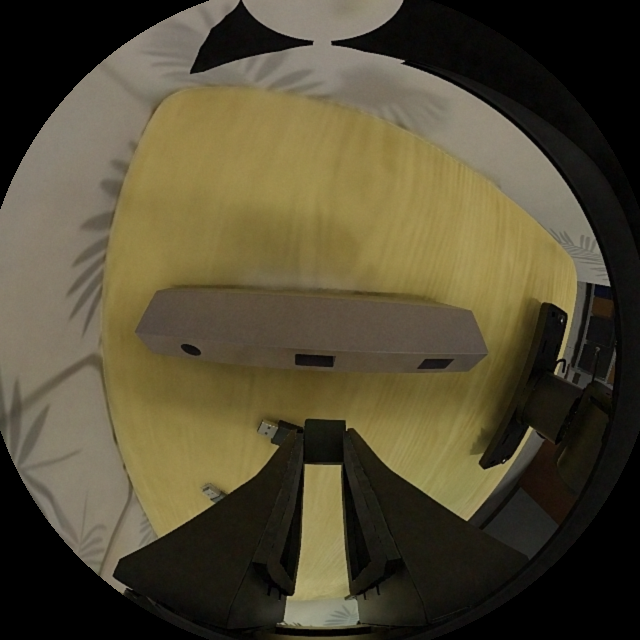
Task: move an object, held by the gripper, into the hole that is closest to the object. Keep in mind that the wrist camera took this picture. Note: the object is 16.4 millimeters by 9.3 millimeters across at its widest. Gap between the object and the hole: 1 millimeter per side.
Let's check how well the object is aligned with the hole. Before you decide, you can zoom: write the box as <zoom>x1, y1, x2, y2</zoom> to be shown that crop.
<zoom>220, 340, 410, 530</zoom>
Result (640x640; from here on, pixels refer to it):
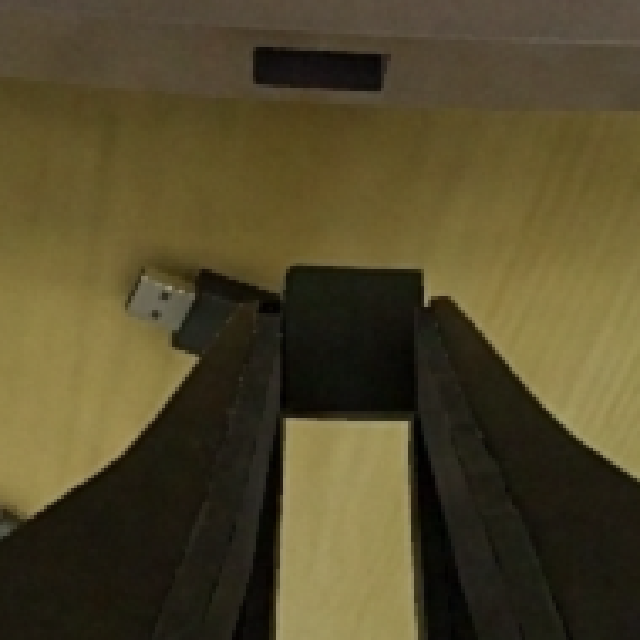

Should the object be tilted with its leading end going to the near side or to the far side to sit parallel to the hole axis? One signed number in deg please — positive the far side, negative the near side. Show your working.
If it were straight, the object would be seen about 77° from end-on
It's seen about 72° from end-on
Its rear end leans 77 - 72 = 5° to the near side, so its leading end points to the far side
So: -5

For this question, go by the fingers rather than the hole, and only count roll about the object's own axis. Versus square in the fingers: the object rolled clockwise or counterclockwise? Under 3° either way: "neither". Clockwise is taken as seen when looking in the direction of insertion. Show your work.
Across its leading end, its midline runs from (283,273) to (413,279)
Square in the fingers, that would run from (283,276) to (415,276)
So it's rolled about 9° clockwise
So: clockwise

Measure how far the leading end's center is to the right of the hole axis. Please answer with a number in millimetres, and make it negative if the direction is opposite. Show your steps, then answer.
Leading end at (349,277), hole at (319,70)
Gap along the axis ≈ 28.8 mm
Pushed straight in, it lands at (352,71)
Its miss has a component of 33.6 px right
Scale that way ≈ 7.28 px/mm
Offset = 33.6 / 7.28 = 4.6 mm
So: +4.6

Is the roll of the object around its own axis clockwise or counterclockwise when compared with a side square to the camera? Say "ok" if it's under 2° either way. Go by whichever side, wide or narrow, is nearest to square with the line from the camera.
clockwise

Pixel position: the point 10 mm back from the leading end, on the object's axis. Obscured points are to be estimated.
(349,355)

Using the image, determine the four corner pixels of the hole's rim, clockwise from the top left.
(251,46), (391,54), (380,92), (253,84)

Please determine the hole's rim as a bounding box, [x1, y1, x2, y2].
[251, 46, 391, 92]

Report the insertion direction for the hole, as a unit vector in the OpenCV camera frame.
[0.02, -0.79, 0.62]

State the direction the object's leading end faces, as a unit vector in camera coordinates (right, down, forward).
[0.01, -0.74, 0.68]

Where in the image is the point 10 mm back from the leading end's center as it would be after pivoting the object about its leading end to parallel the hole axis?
(347,356)
